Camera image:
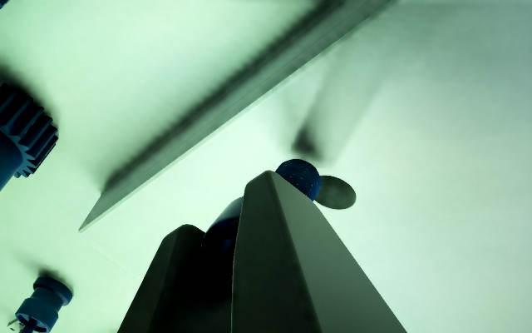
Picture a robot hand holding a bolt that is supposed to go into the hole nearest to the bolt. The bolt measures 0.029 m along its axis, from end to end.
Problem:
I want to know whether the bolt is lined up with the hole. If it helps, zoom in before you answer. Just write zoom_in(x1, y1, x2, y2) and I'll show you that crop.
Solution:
zoom_in(240, 80, 390, 230)
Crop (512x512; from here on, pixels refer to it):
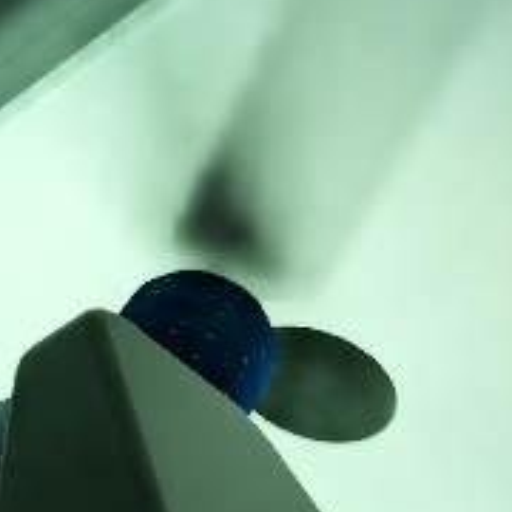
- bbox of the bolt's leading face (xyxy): [120, 266, 278, 414]
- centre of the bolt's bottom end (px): x=198, y=341
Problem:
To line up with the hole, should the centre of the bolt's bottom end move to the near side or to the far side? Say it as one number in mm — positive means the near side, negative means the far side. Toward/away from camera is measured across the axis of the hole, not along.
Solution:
-5
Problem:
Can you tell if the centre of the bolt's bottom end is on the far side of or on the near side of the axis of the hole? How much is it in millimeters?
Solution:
near side, 5 mm
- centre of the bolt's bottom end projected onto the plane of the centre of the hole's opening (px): x=219, y=290
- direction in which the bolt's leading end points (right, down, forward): [0.30, -0.36, 0.88]
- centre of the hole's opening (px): x=312, y=387
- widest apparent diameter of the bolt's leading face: 162 px
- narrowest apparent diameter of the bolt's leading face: 142 px
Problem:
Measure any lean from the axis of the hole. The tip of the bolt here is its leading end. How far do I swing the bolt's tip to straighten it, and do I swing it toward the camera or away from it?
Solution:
25°, toward the camera
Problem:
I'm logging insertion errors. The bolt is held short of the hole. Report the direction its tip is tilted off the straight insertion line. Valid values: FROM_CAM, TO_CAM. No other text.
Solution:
FROM_CAM
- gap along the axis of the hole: 4 mm
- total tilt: 25°
